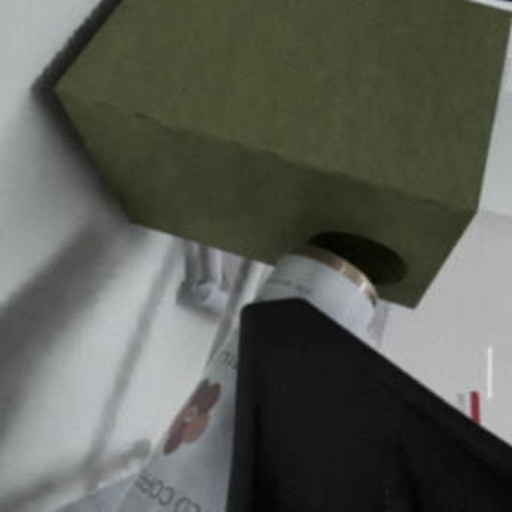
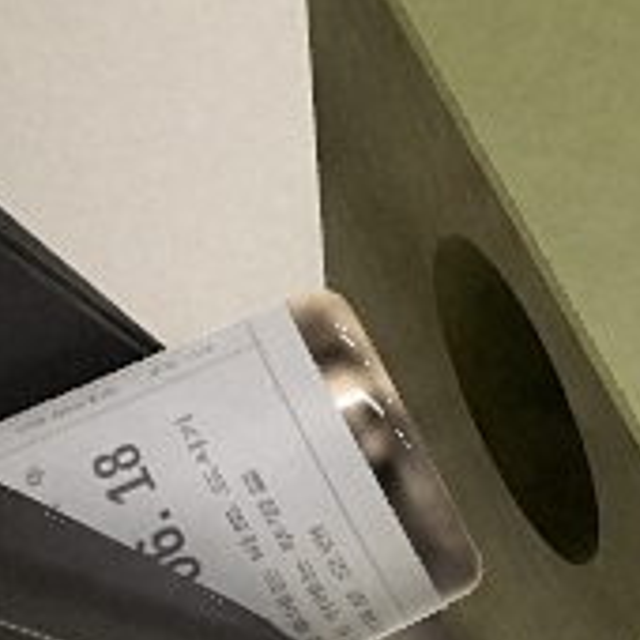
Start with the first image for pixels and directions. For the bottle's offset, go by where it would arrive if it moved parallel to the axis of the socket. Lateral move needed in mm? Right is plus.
4 mm
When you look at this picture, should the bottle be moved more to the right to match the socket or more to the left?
right
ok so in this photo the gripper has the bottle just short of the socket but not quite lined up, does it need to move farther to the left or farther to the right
farther to the right
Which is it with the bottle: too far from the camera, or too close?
Too close to the camera, 2 mm.
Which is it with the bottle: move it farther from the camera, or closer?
Move it farther from the camera, 2 mm.
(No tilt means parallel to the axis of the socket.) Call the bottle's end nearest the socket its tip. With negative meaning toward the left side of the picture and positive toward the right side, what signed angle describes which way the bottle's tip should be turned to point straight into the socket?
-12°
